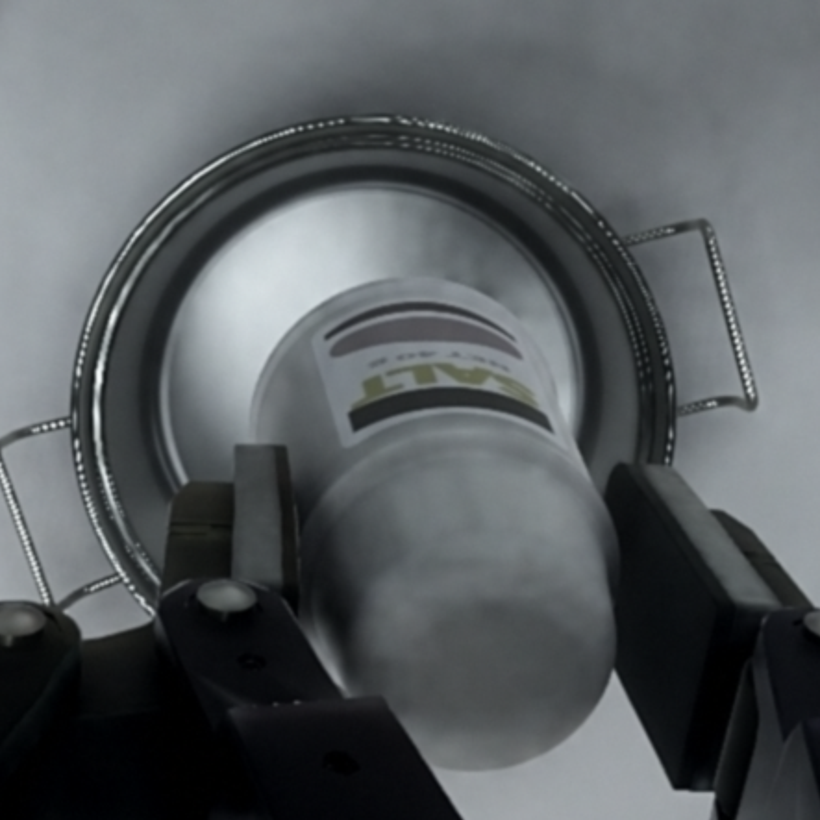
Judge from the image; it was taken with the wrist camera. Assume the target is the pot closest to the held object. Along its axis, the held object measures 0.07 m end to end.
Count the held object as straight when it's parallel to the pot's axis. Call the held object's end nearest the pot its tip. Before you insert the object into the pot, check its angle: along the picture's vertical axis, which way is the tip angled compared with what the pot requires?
Up
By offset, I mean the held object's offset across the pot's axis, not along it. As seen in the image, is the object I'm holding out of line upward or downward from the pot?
upward
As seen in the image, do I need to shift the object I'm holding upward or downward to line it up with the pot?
downward
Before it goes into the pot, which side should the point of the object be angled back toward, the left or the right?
It should be angled back toward the right.
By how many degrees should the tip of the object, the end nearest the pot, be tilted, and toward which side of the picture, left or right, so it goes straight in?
6° to the right
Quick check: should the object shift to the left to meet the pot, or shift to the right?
It should shift to the left.
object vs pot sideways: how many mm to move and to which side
5.3 mm, left
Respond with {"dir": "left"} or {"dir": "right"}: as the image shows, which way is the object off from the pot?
{"dir": "right"}
